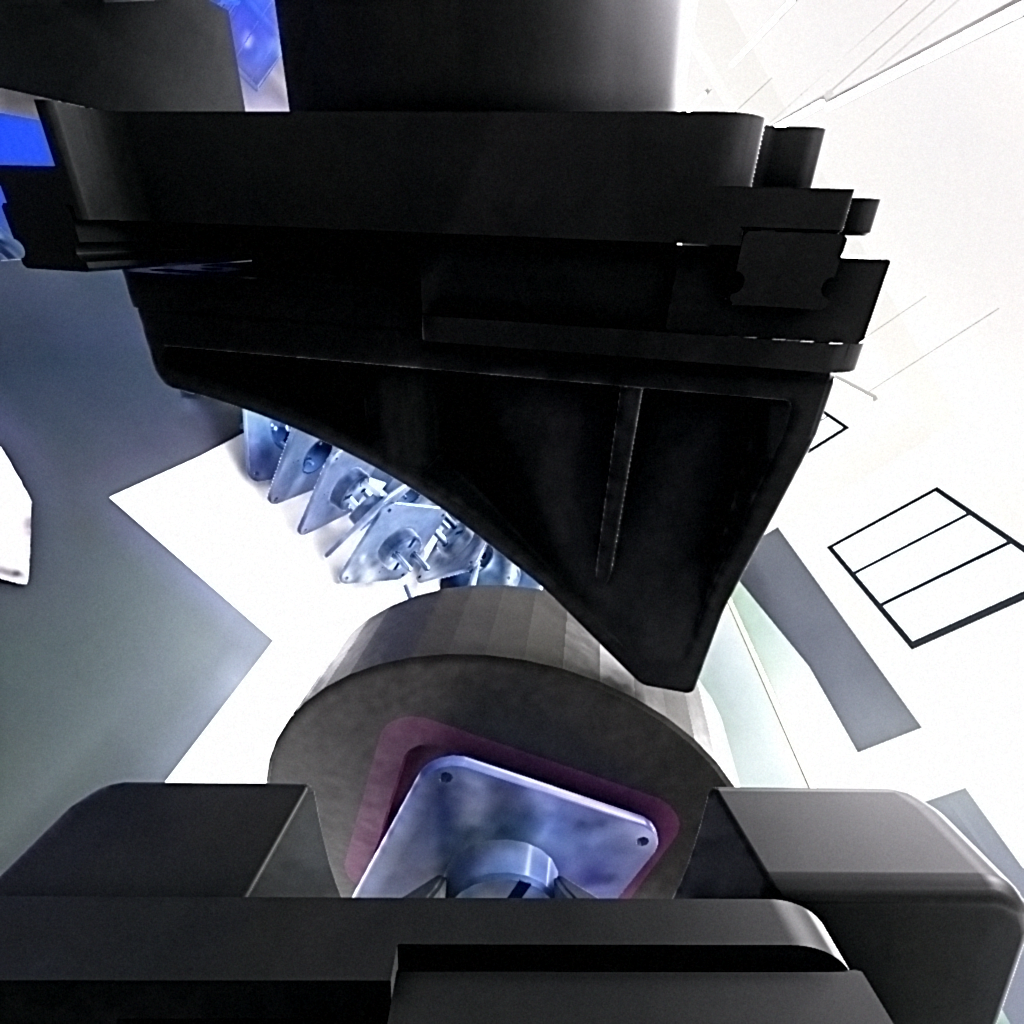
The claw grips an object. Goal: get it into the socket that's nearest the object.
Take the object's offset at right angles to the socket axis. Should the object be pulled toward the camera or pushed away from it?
pushed

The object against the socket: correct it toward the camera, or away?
away
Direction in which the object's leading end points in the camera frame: [-0.03, -0.36, 0.93]

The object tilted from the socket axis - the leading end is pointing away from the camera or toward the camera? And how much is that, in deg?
Away, 4.5°

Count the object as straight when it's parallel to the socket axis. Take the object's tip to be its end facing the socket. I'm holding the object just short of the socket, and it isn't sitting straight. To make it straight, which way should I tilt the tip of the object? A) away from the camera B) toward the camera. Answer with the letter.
B

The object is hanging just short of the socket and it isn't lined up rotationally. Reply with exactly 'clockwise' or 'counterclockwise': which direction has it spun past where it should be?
clockwise

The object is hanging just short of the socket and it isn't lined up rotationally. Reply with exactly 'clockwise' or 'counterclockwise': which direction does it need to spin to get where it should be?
counterclockwise
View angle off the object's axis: 55.4°

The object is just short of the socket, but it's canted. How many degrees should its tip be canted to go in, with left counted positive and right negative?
-9.2°

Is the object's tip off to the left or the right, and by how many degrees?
The left, 9.2°
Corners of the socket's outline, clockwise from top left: [410, 735], [653, 818], [566, 945], [366, 876]

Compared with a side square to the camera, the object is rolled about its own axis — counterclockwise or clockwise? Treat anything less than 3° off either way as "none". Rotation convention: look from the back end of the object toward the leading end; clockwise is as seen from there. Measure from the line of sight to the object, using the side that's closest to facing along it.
Clockwise
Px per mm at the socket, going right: 3.4
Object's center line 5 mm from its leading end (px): [501, 887]
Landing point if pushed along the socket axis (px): [506, 832]
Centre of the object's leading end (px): [501, 868]
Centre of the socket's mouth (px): [496, 850]
